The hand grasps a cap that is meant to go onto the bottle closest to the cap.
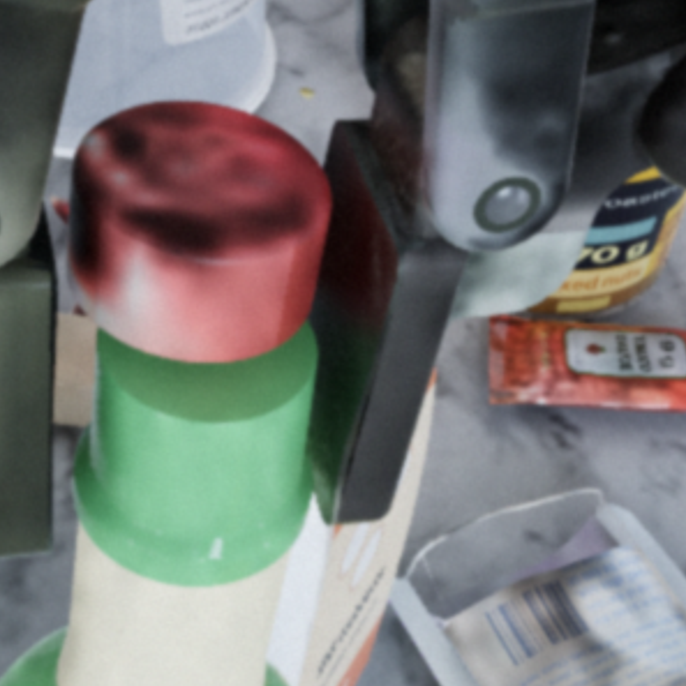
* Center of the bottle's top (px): (208, 341)
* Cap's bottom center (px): (190, 277)
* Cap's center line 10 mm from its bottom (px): (203, 197)
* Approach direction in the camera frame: [-0.13, 0.67, 0.73]
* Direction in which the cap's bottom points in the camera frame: [-0.19, 0.69, 0.70]
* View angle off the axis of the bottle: 45.5°
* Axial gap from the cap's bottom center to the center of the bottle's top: 1.1 mm
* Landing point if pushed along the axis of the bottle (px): (190, 285)

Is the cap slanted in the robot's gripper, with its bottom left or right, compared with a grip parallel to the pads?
Left

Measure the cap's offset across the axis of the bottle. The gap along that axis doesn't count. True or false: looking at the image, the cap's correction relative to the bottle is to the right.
True

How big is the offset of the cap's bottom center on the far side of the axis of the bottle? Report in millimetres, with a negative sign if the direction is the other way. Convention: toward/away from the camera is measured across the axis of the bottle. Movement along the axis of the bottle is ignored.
7.6

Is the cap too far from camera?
Yes

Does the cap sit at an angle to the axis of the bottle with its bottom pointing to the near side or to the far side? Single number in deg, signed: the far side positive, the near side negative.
-2.2
